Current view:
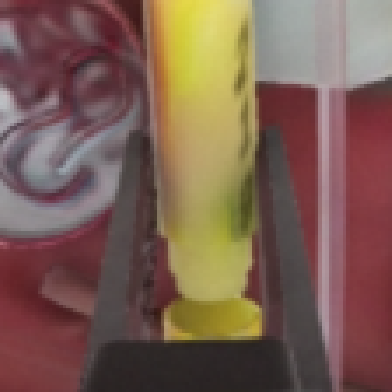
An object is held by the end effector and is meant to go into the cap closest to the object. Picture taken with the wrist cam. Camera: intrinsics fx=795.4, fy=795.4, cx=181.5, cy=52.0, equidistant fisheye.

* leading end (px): (212, 285)
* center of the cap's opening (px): (212, 313)
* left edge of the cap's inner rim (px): (169, 314)
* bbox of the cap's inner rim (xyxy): [170, 294, 254, 334]
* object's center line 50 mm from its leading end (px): (202, 89)
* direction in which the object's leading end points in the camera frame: [0.06, 0.98, 0.19]
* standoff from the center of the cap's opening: 7.3 mm
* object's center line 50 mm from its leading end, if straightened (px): (207, 87)
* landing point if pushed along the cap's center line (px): (212, 310)

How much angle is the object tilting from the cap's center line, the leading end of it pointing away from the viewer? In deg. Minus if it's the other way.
1.4

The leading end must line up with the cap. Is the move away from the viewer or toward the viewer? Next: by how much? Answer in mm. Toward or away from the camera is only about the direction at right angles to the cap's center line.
toward, 1.7 mm

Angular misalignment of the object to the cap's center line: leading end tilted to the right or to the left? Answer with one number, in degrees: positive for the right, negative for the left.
1.2

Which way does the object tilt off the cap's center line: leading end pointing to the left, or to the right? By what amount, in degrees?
right, 1.2°

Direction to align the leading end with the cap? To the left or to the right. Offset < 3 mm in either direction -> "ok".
ok
